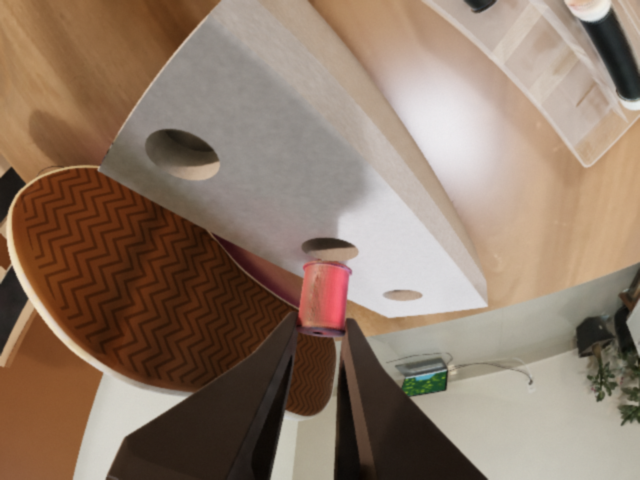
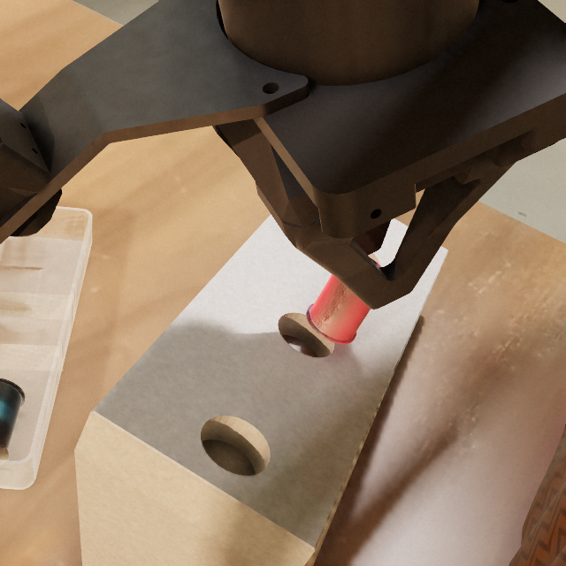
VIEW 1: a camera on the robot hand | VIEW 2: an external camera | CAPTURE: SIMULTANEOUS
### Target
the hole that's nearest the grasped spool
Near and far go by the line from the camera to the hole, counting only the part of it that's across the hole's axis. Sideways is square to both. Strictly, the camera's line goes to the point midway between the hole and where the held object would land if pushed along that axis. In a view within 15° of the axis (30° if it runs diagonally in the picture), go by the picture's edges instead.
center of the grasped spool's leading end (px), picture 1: (327, 268)
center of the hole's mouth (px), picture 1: (329, 250)
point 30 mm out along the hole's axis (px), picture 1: (320, 336)
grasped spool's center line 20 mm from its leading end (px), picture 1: (321, 322)
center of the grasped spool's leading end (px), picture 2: (330, 325)
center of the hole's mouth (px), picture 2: (306, 334)
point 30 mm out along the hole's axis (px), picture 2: (347, 263)
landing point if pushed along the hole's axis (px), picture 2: (325, 333)
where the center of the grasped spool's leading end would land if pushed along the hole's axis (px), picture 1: (328, 258)
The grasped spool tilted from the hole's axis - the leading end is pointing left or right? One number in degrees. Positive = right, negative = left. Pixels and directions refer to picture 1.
1
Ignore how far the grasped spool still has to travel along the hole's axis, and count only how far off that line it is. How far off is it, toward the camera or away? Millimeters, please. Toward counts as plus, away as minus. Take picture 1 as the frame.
-7.5 mm
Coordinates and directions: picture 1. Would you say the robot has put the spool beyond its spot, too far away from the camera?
Yes
